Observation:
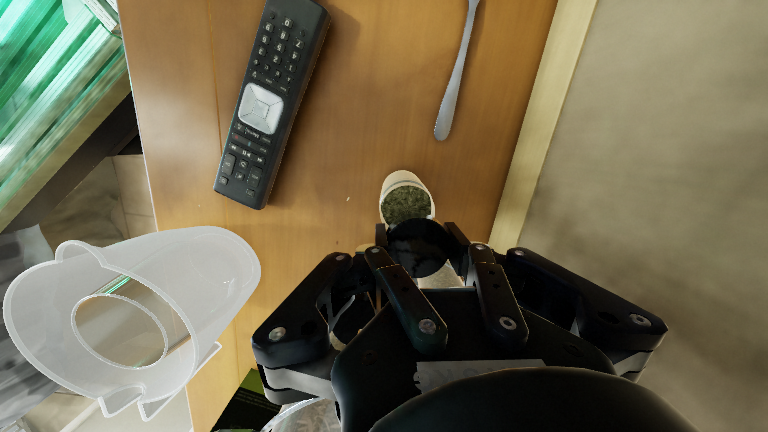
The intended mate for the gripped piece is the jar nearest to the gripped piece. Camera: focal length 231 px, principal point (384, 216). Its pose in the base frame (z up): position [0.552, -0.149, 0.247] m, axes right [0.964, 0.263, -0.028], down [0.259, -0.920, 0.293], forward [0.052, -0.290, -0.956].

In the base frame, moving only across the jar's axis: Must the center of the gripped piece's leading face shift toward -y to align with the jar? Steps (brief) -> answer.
Move to the right ≈ -0.2 mm, along [0.86, 0.50, 0.00]
Move away from the viewer ≈ -21.6 mm, along [0.50, -0.86, 0.00]
y: -0.2 × 0.5 + -21.6 × -0.86 = 18.5 mm
Answer: No
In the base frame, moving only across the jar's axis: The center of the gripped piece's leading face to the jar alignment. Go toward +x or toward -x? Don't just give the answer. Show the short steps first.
Move to the right ≈ -0.2 mm, along [0.86, 0.50, 0.00]
Move away from the viewer ≈ -21.6 mm, along [0.50, -0.86, 0.00]
x: -0.2 × 0.86 + -21.6 × 0.5 = -11.0 mm
Answer: -x
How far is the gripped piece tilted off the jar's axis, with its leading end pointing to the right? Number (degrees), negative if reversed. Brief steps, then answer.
Leading end at (414, 242)
10 mm back along its center line: (417, 248)
If it were straight, that would be at (416, 248)
The difference has a component of 0.7 px to the right
At about 1.48 px/mm, that's 0.7 / 1.48 = 0.5 mm
Its tail end leans asin(0.5 / 10) = 3° that way, so its leading end points to the left
Answer: -3
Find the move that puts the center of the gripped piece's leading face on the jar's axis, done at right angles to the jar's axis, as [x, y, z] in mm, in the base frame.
[-11.0, 18.6, 0.0]
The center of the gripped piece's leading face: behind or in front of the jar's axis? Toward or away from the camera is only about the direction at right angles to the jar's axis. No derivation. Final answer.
Behind
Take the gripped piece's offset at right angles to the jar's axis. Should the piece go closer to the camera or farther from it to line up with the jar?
Closer
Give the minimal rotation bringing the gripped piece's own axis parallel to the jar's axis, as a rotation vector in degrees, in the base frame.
[0, -3, 0]
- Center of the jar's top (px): (406, 209)
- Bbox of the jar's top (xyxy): [382, 185, 431, 232]
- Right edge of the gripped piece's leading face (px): (445, 234)
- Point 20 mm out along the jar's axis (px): (408, 217)
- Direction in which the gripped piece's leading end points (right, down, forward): [-0.02, -0.30, 0.95]
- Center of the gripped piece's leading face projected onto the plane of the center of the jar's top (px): (413, 235)
